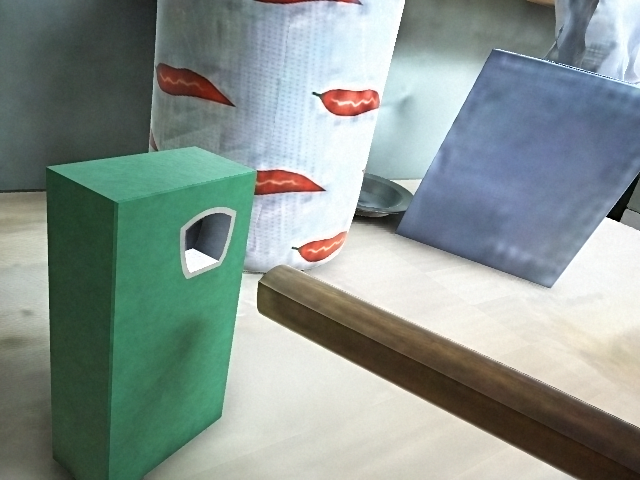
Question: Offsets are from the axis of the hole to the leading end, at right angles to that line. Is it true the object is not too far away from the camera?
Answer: No
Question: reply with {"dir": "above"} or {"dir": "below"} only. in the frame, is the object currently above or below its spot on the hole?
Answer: {"dir": "below"}
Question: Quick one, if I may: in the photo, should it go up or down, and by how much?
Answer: Up, 3.4 mm
